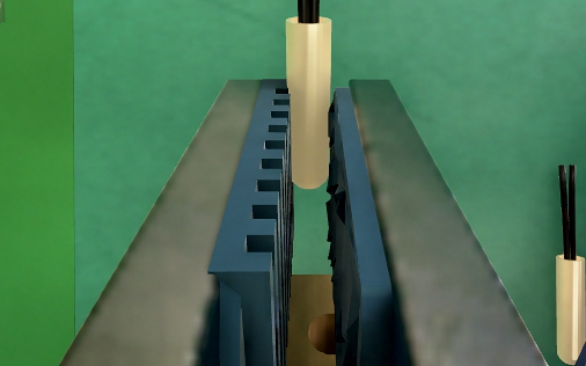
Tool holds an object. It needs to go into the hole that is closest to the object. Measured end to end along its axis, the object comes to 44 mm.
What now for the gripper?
Swing the object's rear end 6° toward the viewer, pivoting on its leading end. Move the object 4 mm to the right and 9 mm toward the viewer. Then push it straight in.
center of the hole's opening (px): [332, 333]
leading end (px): [308, 182]
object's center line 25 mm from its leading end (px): [308, 4]
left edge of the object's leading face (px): [288, 182]
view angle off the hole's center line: 40°
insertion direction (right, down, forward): [-0.02, 0.88, 0.47]

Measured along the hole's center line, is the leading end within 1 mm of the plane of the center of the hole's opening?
no
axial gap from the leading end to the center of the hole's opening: 20 mm
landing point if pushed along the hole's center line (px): [307, 287]
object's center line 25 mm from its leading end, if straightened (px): [311, 8]
